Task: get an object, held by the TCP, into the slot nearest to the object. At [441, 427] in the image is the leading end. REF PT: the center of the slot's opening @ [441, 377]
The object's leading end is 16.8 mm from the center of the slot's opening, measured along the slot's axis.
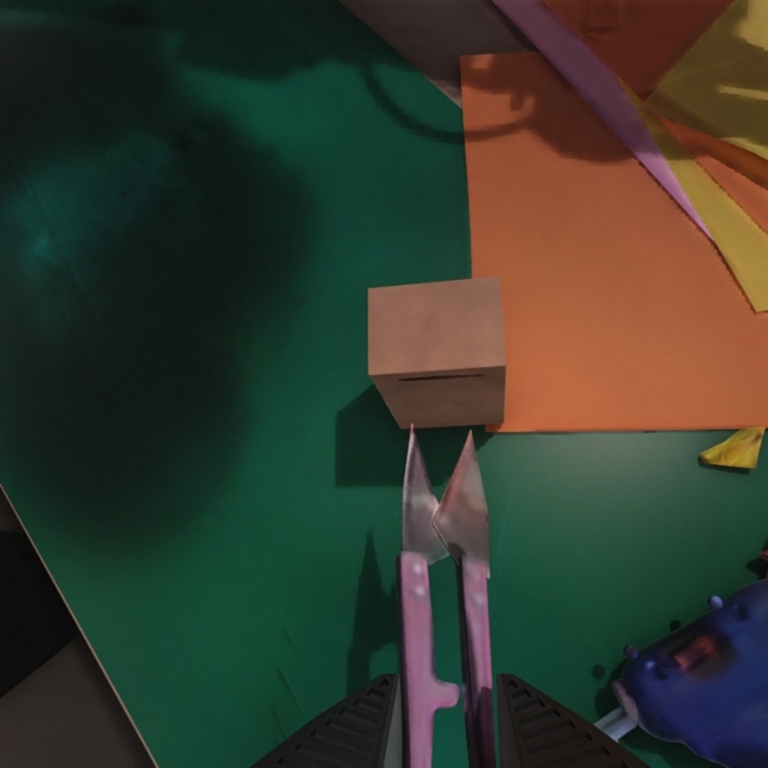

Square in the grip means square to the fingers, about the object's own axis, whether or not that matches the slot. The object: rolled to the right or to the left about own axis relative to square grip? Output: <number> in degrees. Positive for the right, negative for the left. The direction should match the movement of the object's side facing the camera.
20
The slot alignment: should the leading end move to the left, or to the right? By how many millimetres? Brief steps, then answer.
Leading end at [441, 427], slot at [441, 377]
Gap along the axis ≈ 16.8 mm
Pushed straight in, it lands at [439, 377]
Its miss has a component of 1.8 px to the left
Scale that way ≈ 3.06 px/mm
Offset = 1.8 / 3.06 = 0.6 mm
So: 0.6 mm right
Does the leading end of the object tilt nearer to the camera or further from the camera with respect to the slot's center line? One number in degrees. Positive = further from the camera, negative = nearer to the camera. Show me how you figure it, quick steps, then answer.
If it were straight, the object would be seen about 75° from end-on
It's seen about 62° from end-on
Its back end leans 75 - 62 = 13° nearer to the camera, so its leading end points further from the camera
So: 13
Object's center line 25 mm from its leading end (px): [445, 501]
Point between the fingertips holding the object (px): [449, 730]
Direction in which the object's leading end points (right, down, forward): [0.01, -0.85, 0.53]
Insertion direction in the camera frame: [-0.01, -0.95, 0.32]
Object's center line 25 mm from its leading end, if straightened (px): [445, 506]
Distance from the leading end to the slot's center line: 0.6 mm
